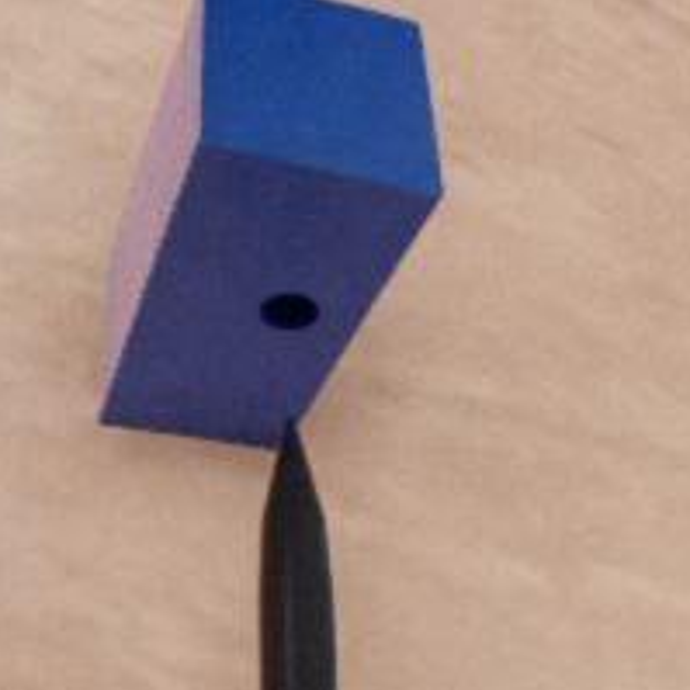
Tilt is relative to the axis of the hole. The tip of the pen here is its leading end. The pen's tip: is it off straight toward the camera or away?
Toward, by 6.8°.
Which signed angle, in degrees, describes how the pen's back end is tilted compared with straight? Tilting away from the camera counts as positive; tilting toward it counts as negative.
+6.8°
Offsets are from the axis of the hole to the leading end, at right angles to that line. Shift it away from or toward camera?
Toward
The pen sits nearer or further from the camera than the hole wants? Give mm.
Further, 1.8 mm.
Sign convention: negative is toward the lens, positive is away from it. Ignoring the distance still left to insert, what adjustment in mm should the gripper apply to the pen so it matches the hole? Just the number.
-1.8
